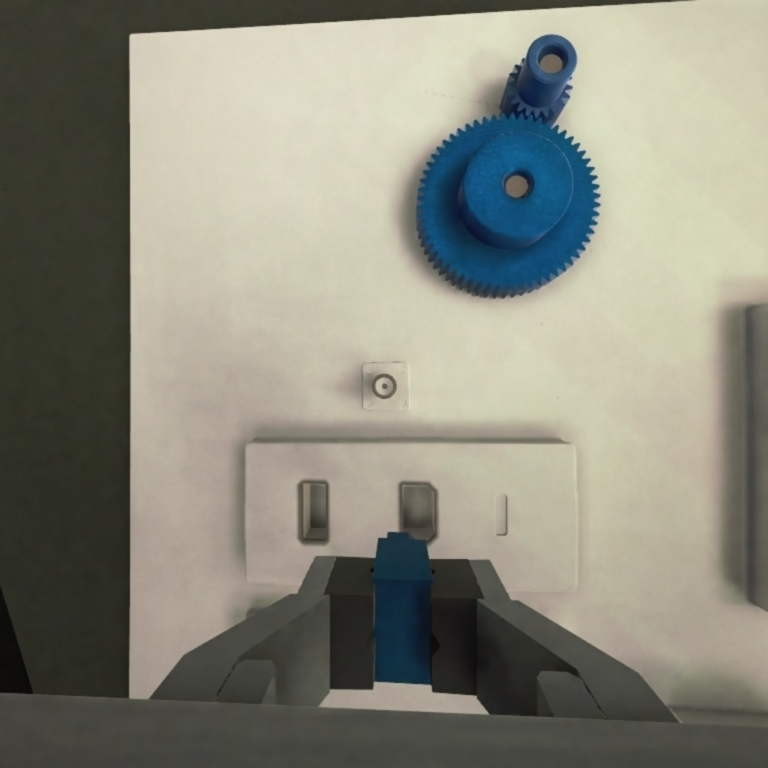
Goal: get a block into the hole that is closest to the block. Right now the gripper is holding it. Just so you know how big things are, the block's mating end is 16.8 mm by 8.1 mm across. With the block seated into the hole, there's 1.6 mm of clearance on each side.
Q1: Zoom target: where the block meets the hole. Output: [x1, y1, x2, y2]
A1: [300, 440, 530, 670]
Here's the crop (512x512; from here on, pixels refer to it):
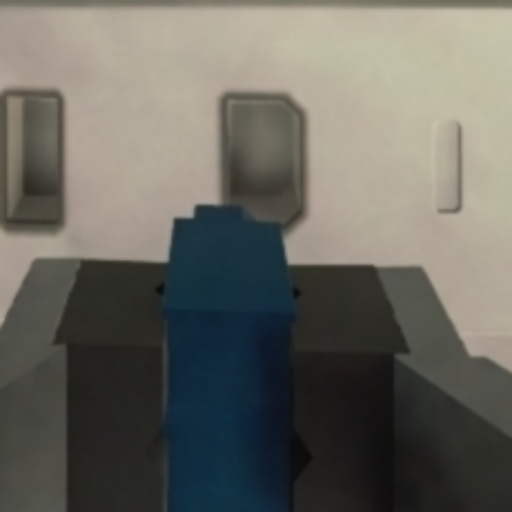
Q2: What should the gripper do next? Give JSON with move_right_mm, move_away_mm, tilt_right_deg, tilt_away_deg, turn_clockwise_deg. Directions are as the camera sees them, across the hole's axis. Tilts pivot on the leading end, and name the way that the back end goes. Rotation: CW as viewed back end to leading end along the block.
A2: {"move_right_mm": 6.3, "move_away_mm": -3.1, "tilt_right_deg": 0, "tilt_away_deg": -1, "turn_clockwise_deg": -1}
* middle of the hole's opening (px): (264, 163)
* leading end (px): (226, 272)
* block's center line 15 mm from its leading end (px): (227, 350)
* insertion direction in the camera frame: [0.05, 0.01, 1.00]
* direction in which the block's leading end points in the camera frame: [0.04, -0.02, 1.00]
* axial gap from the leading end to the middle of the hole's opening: 26.5 mm
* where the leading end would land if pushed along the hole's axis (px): (226, 185)
